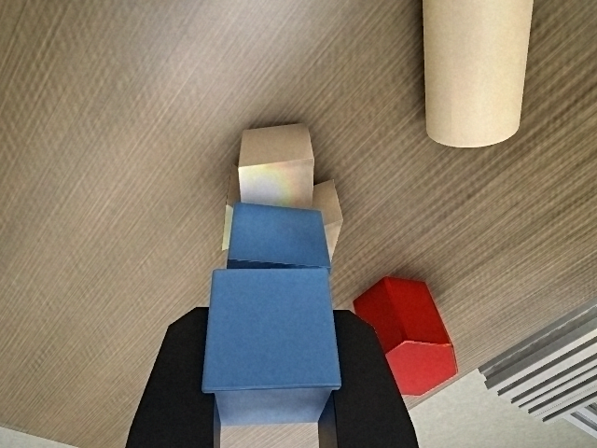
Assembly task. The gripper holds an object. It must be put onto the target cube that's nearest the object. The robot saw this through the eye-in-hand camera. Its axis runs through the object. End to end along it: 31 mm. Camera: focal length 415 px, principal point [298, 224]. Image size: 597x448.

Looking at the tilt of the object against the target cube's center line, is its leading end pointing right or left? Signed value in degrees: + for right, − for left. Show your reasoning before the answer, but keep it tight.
Leading end at [269, 295]
30 mm back along its center line: [271, 405]
If it were straight, that would be at [269, 390]
The difference has a component of 1.8 px right
At about 4.25 px/mm, that's 1.8 / 4.25 = 0.4 mm
Its back end leans asin(0.4 / 30) = 1° that way, so its leading end points left
=> -1

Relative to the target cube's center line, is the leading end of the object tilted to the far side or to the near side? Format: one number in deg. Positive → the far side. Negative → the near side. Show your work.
Leading end at [269, 295]
30 mm back along its center line: [271, 405]
If it were straight, that would be at [269, 390]
The difference has a component of 18.1 px to the far side
At about 2.4 px/mm, that's 18.1 / 2.4 = 7.5 mm
Its back end leans asin(7.5 / 30) = 14° that way, so its leading end points to the near side
=> -14

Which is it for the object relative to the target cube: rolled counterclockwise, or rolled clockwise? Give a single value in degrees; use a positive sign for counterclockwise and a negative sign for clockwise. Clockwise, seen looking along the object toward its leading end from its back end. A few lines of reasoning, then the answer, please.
Across its leading end, its midline runs from [216, 296] to [322, 295]
Matched to the target cube, that would run from [216, 293] to [321, 298]
So it's rolled about 6° counterclockwise
=> 6

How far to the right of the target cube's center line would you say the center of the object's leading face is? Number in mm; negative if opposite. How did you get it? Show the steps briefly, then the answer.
Leading end at [269, 295], target cube at [274, 299]
Gap along the axis ≈ 5.1 mm
Pushed straight on, it lands at [270, 283]
Its miss has a component of 4.0 px left
Scale that way ≈ 3.31 px/mm
Offset = 4.0 / 3.31 = 1.2 mm
=> -1.2

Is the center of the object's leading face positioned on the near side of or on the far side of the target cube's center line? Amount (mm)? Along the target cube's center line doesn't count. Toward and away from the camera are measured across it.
near side, 6.9 mm

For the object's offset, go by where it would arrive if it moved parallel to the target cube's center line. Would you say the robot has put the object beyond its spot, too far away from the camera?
No
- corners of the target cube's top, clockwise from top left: [226, 258], [332, 267], [314, 334], [220, 328]
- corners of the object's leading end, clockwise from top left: [212, 267], [328, 267], [316, 318], [220, 320]
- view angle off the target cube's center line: 46°
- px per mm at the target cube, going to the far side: 2.3
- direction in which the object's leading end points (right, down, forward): [-0.05, -0.77, 0.64]
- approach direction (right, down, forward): [-0.05, -0.59, 0.81]
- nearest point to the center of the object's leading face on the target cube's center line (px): [274, 312]
